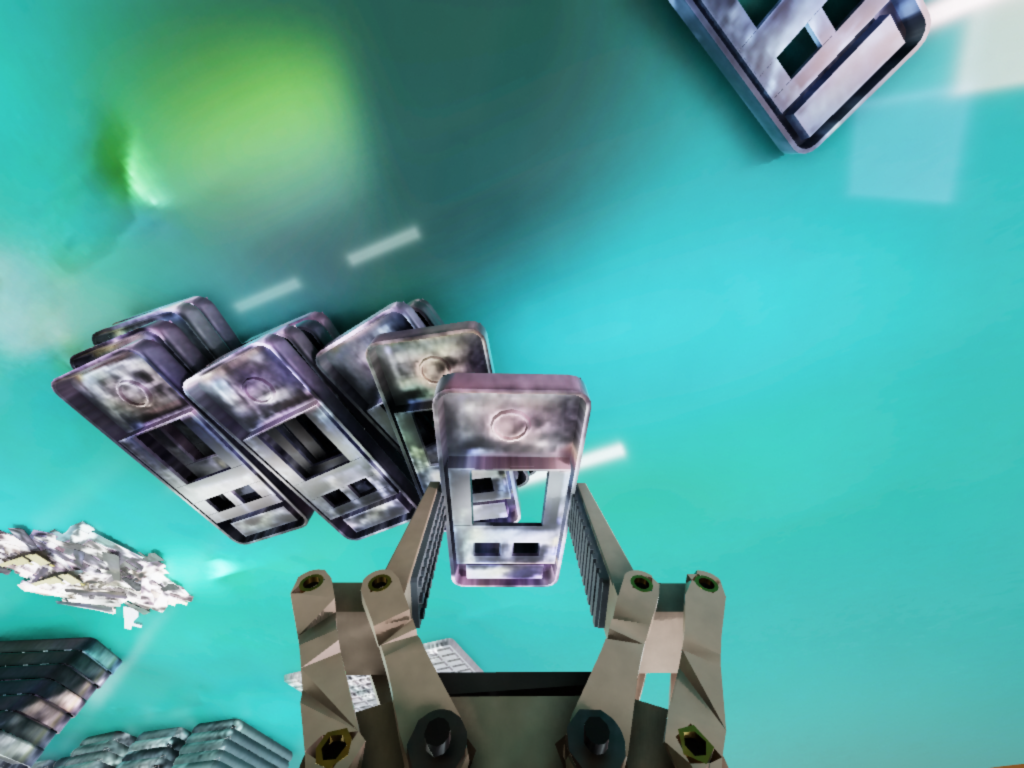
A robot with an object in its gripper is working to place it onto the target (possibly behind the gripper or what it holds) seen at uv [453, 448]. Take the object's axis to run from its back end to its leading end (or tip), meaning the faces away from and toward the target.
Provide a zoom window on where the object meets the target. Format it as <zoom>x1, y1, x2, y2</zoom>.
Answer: <zoom>330, 230, 730, 630</zoom>
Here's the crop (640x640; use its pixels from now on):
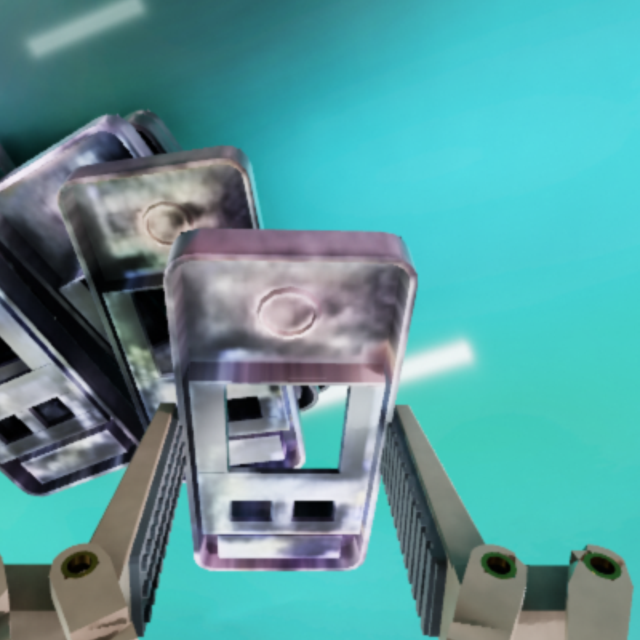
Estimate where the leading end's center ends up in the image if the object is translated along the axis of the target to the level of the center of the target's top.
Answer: [284, 349]
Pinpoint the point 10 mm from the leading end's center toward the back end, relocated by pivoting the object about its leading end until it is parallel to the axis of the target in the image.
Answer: [284, 441]
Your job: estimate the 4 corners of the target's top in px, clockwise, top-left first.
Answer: [45, 182], [245, 153], [309, 471], [164, 487]
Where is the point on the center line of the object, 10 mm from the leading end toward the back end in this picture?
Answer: [284, 443]
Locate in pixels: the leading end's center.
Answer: [284, 414]
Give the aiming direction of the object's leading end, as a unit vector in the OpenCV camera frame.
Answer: [-0.02, -0.57, 0.82]
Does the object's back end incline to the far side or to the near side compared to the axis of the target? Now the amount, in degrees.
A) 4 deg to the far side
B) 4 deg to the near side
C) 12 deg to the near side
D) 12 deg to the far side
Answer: A
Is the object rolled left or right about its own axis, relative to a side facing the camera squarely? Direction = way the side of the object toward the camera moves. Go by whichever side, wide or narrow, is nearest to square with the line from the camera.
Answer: Right
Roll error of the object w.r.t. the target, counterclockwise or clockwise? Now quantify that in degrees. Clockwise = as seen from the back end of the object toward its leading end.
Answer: 10 deg clockwise
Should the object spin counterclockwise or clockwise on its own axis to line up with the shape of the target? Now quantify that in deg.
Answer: 10 deg counterclockwise
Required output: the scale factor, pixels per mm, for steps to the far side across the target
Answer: 2.3
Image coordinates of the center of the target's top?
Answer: [198, 349]
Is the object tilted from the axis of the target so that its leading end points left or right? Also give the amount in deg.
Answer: 1 deg left
